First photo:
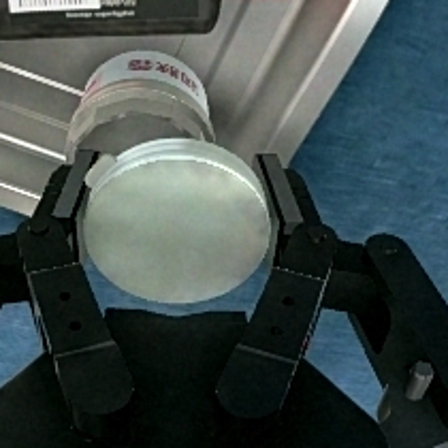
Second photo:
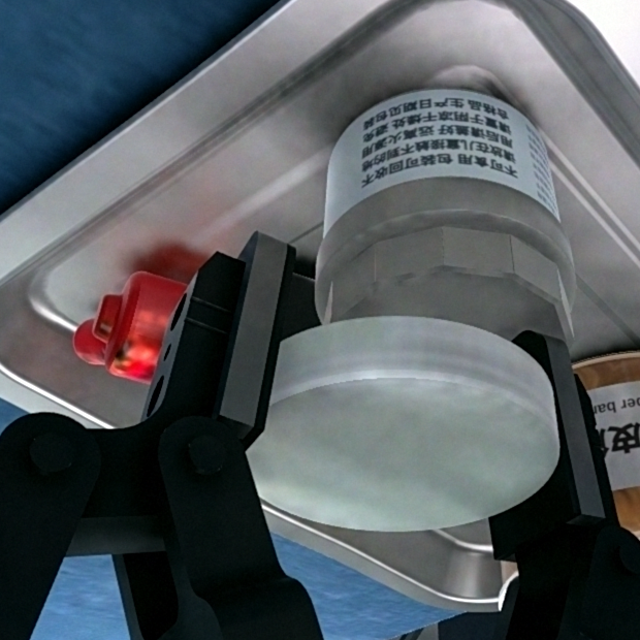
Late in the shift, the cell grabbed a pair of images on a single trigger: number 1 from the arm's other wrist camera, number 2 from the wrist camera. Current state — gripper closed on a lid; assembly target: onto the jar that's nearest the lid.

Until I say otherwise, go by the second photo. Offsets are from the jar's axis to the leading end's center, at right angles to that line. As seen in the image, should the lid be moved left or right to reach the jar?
Right

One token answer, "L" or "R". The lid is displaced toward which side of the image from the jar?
L

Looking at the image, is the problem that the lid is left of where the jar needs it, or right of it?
It's left of it.

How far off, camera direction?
8.0 mm too close to the camera.
